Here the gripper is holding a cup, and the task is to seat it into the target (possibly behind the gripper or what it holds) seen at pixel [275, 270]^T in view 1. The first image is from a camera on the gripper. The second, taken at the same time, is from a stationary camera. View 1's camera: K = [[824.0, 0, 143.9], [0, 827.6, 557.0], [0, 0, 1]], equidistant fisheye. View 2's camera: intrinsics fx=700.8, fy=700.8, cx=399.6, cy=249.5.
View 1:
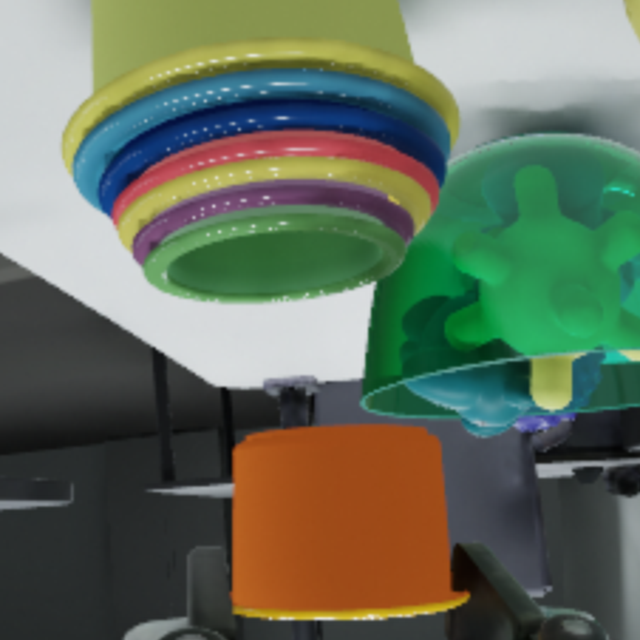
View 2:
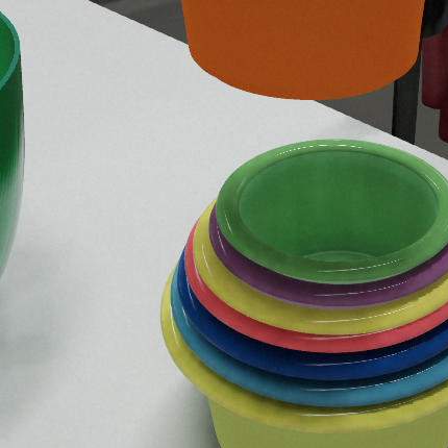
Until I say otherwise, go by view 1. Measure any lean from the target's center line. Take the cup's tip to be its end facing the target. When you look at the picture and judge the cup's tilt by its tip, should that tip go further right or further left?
The tip should go further left.
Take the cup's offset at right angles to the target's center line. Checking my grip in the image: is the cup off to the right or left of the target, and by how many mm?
Right, 9.2 mm
